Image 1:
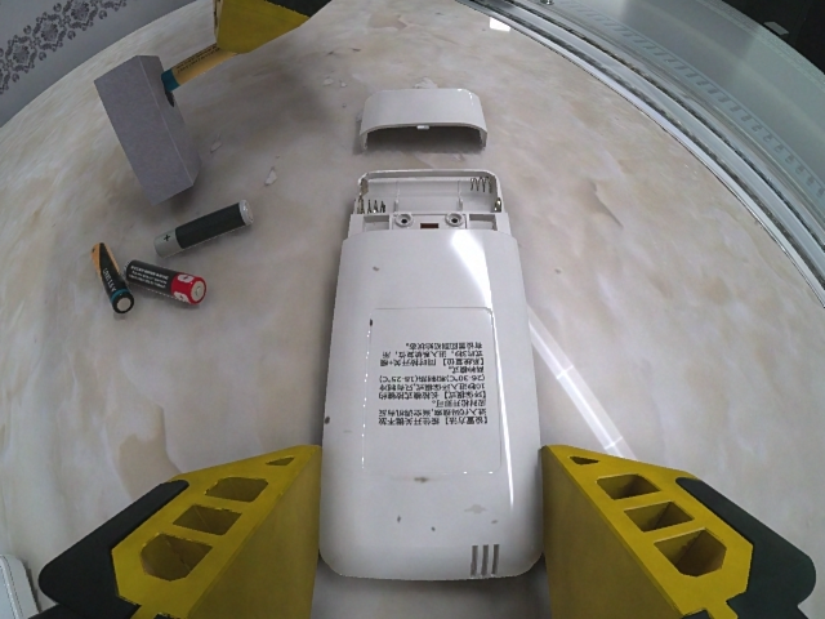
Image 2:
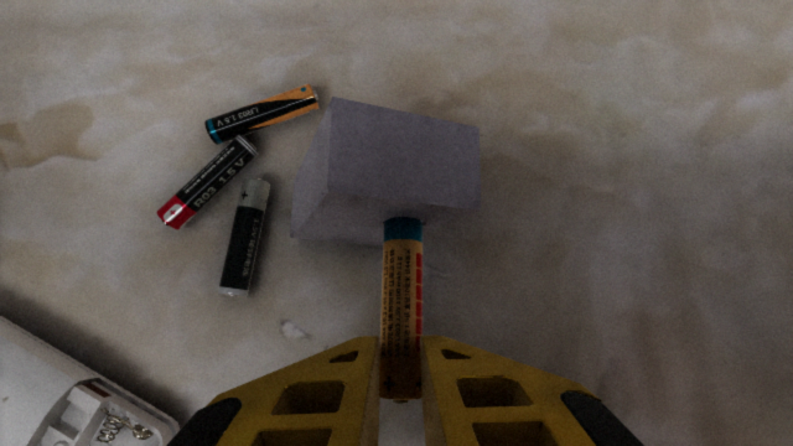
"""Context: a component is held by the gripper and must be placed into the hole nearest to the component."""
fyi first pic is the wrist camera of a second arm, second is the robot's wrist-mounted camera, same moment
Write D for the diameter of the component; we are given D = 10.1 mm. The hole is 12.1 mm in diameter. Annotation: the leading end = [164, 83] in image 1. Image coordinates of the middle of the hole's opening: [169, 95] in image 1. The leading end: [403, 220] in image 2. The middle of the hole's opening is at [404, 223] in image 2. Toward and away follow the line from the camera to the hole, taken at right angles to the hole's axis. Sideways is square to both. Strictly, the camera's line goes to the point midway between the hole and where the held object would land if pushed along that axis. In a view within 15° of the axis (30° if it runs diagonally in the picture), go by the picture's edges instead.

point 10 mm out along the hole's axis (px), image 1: [188, 86]
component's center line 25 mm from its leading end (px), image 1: [213, 55]
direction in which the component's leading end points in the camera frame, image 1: [-0.90, 0.43, -0.07]
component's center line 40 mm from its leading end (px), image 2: [400, 386]
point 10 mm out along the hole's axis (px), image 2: [404, 259]
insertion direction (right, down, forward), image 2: [0.02, -0.98, 0.22]
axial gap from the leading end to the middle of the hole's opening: 0.8 mm
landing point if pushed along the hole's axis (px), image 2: [403, 217]
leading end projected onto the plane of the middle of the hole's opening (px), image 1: [163, 84]

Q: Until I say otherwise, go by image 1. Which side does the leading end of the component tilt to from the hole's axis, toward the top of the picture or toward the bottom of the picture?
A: down

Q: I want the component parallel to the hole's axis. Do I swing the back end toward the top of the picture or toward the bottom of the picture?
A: down

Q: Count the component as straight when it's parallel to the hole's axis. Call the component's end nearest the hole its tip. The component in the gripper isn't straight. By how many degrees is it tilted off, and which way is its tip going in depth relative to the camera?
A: 2°, tip away from the camera

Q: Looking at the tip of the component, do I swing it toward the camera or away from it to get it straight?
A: Toward

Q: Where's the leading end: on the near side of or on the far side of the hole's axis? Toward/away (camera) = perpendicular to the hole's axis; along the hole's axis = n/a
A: near side

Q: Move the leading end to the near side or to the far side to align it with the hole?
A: far side
